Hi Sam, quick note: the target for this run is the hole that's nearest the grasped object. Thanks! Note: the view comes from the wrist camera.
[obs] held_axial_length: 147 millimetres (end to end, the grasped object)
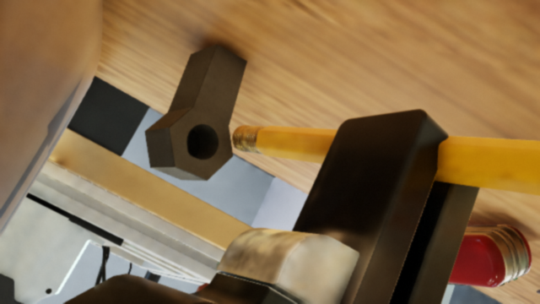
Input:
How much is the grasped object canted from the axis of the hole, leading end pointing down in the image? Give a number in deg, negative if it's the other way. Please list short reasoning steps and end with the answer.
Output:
Leading end at (243, 138)
50 mm back along its center line: (360, 150)
If it were straight, that would be at (371, 126)
The difference has a component of 22.8 px down in the image
At about 4.95 px/mm, that's 22.8 / 4.95 = 4.6 mm
Its back end leans asin(4.6 / 50) = 5° that way, so its leading end points up in the image
Final answer: -5
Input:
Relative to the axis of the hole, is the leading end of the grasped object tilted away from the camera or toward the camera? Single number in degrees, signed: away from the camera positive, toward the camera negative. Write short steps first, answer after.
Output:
If it were straight, the grasped object would be seen about 32° from end-on
It's seen about 28° from end-on
Its back end leans 32 - 28 = 4° toward the camera, so its leading end points away from the camera
Final answer: 4
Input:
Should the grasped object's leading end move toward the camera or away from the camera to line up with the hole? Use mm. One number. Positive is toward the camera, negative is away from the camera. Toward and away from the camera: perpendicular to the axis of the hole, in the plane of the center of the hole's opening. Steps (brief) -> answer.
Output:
Leading end at (243, 138), hole at (202, 142)
Gap along the axis ≈ 14.8 mm
Pushed straight in, it lands at (217, 141)
Its miss has a component of 15.0 px away from the camera
Scale that way ≈ 3.01 px/mm
Offset = 15.0 / 3.01 = 5.0 mm
Final answer: 5.0
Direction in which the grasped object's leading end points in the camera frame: [-0.51, -0.07, 0.86]
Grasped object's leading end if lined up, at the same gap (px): (227, 139)
